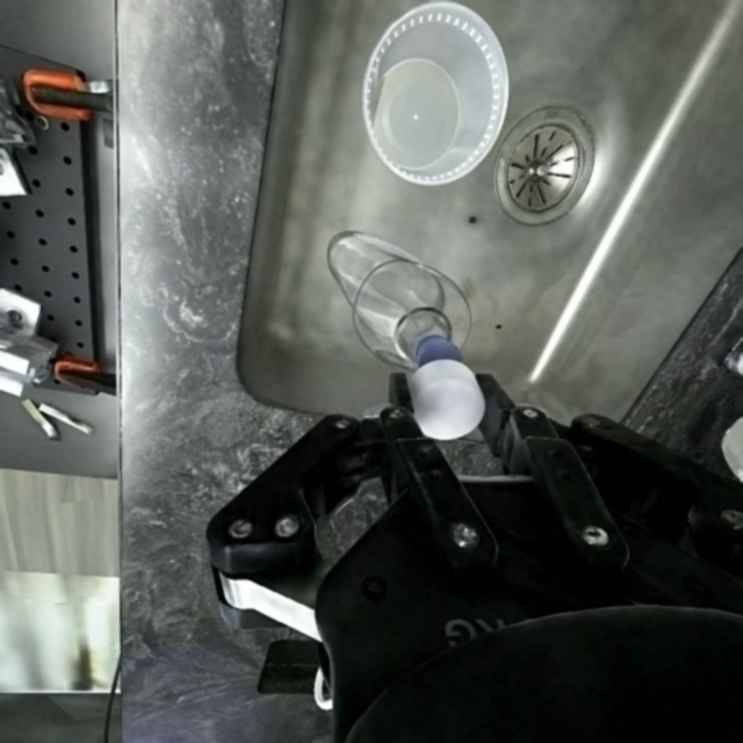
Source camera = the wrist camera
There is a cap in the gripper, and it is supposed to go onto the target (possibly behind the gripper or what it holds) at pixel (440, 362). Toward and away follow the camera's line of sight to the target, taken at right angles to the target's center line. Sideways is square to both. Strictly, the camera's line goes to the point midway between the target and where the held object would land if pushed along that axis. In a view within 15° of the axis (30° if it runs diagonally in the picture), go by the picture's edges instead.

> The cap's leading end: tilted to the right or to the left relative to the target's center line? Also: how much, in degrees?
6° right
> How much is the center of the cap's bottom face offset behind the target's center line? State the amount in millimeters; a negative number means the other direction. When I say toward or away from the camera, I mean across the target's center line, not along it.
+9.9
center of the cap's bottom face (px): (441, 389)
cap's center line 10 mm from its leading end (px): (445, 401)
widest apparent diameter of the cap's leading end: 70 px
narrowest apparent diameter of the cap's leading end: 58 px
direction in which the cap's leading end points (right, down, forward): [0.00, -0.49, 0.87]
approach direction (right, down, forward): [-0.12, -0.46, 0.88]
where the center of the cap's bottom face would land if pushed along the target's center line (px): (438, 384)
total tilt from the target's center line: 7°
